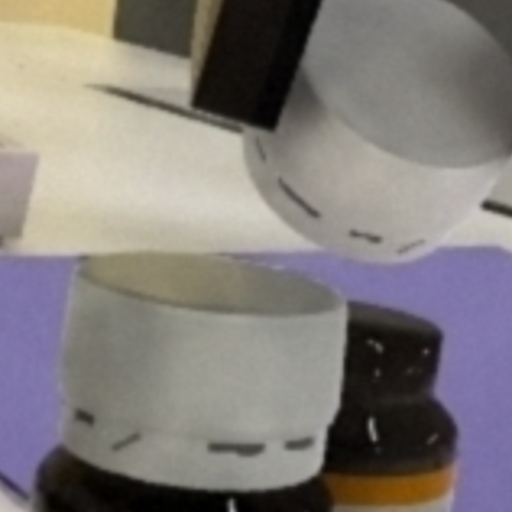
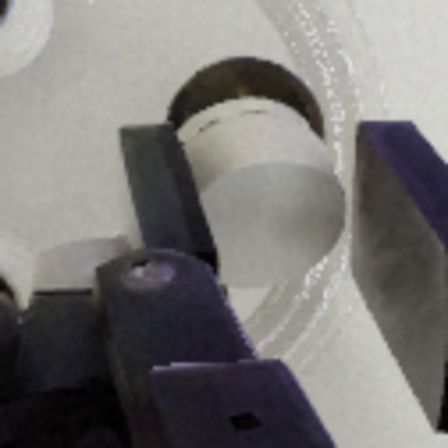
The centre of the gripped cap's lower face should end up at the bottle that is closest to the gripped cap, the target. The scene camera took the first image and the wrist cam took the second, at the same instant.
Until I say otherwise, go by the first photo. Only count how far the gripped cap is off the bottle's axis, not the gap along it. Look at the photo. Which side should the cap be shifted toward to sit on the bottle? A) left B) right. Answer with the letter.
B
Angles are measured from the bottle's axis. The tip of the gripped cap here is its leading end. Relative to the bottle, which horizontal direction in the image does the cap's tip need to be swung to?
Right
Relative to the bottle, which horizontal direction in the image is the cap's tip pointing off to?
Left
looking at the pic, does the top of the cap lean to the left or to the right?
right
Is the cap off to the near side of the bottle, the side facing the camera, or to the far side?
near
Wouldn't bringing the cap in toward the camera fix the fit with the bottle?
No
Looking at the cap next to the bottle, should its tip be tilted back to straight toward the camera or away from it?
Its tip should be tilted back toward the camera.
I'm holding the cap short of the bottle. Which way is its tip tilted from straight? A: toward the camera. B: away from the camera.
B
